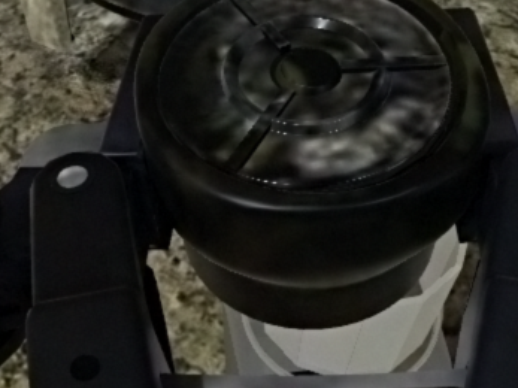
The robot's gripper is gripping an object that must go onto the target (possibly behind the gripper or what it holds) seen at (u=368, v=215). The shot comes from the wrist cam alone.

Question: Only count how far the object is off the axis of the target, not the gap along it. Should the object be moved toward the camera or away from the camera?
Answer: away from the camera
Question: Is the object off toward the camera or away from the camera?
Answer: toward the camera
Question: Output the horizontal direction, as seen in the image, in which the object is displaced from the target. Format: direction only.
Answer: left
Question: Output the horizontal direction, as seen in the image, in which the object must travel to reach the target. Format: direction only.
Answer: right
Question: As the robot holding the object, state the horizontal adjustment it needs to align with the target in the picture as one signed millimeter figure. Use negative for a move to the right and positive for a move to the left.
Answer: -10.9 mm
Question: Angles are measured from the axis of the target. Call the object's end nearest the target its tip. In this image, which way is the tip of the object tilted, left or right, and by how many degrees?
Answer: Right, 4 degrees
